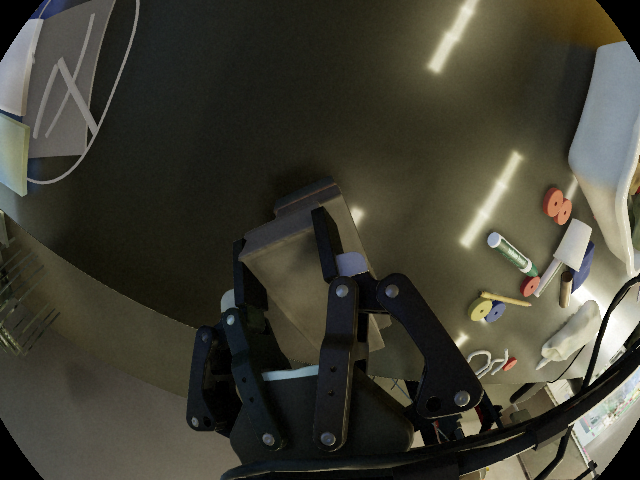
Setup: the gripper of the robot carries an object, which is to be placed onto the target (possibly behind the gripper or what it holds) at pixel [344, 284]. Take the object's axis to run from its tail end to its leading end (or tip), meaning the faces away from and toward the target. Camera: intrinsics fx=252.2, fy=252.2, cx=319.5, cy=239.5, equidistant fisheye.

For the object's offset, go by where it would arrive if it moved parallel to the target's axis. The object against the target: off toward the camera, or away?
toward the camera

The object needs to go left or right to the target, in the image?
Right

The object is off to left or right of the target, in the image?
Left

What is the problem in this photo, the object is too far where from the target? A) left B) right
A

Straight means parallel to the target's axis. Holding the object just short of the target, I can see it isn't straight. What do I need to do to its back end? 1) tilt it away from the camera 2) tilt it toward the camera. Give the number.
2
